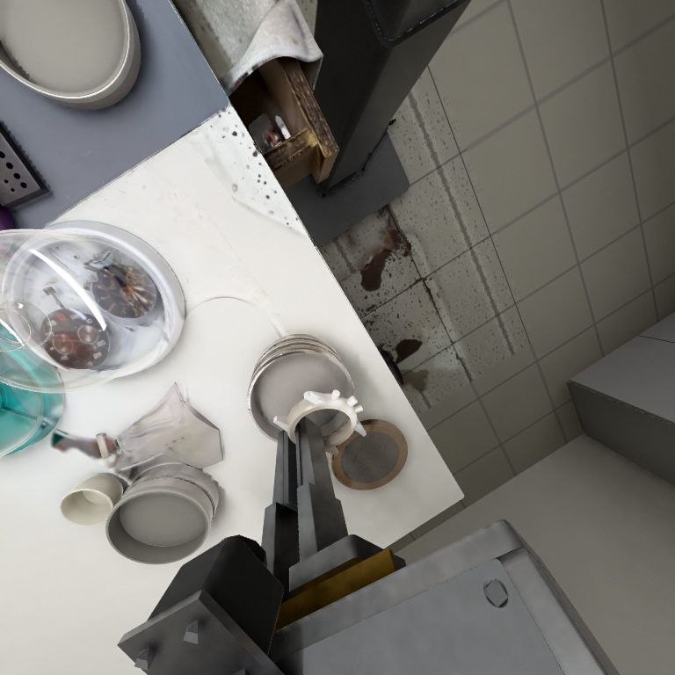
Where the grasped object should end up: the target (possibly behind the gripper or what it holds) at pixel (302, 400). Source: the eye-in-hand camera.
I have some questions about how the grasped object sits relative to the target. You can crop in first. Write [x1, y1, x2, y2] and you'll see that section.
[180, 260, 420, 500]
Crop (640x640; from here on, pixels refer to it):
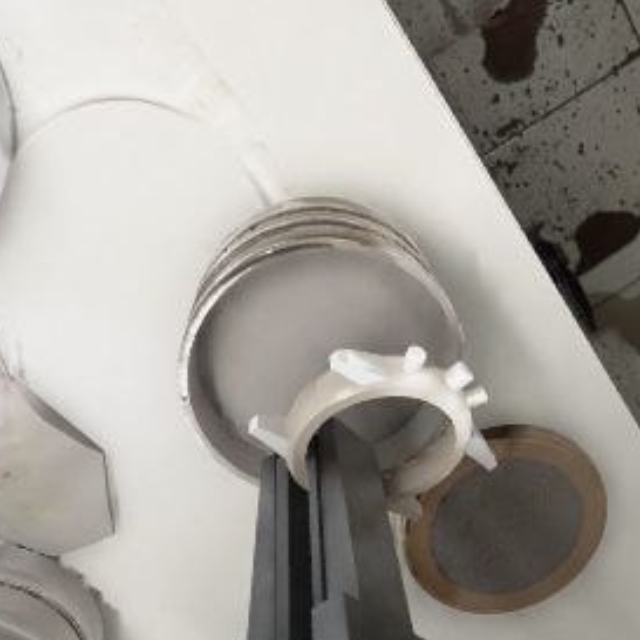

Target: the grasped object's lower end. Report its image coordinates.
(376, 417)

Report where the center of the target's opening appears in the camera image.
(326, 375)

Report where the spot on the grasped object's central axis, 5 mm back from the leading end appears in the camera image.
(379, 435)

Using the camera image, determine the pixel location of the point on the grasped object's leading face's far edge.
(382, 473)

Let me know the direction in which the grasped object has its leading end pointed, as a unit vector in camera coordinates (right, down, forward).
[-0.19, -0.53, 0.83]

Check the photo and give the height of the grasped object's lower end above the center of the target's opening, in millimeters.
15.7 mm

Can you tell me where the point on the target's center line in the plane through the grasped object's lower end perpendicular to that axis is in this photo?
(329, 410)

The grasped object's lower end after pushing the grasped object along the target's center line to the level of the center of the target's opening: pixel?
(369, 382)

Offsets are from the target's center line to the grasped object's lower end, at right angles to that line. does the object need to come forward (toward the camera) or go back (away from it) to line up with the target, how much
forward, 3.8 mm

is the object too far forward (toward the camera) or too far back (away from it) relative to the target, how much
too far back, 3.8 mm

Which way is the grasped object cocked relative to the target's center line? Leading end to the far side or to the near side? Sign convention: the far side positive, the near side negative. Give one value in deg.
-17
